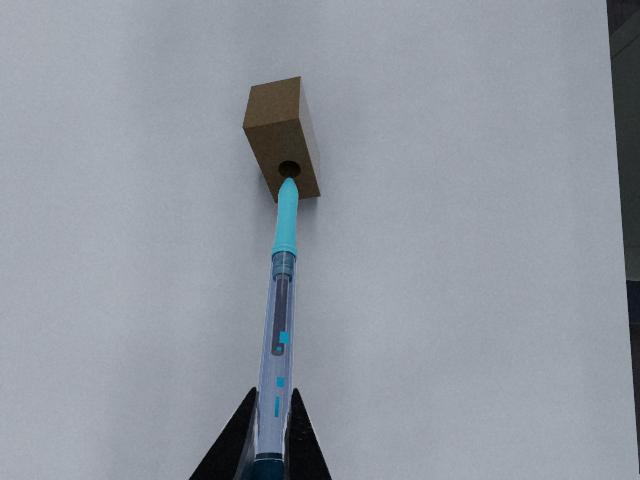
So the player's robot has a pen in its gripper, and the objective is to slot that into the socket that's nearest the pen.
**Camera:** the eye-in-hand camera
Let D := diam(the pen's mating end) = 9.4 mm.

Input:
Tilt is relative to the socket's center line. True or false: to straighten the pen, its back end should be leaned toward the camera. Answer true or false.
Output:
false
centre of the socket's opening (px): (289, 169)
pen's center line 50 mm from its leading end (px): (284, 249)
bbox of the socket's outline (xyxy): [278, 160, 300, 178]
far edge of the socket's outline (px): (289, 178)
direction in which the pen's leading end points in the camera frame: [-0.02, -0.73, 0.68]
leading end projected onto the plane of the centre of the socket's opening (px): (290, 172)
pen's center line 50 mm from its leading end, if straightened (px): (284, 255)
